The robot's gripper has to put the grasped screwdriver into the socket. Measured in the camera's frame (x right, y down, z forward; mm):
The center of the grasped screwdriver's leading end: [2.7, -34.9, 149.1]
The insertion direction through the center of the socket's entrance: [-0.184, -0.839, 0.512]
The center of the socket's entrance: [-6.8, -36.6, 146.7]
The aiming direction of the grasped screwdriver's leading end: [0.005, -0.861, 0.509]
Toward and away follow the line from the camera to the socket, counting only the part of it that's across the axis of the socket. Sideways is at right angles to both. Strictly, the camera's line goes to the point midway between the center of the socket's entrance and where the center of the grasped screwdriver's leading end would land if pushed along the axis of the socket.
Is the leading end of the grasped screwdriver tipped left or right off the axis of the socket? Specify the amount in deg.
Right, 10.8 degrees
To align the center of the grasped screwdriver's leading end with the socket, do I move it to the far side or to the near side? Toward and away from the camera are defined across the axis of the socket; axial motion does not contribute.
Near side
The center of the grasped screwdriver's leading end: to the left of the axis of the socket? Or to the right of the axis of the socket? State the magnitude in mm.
Right, 8.8 mm
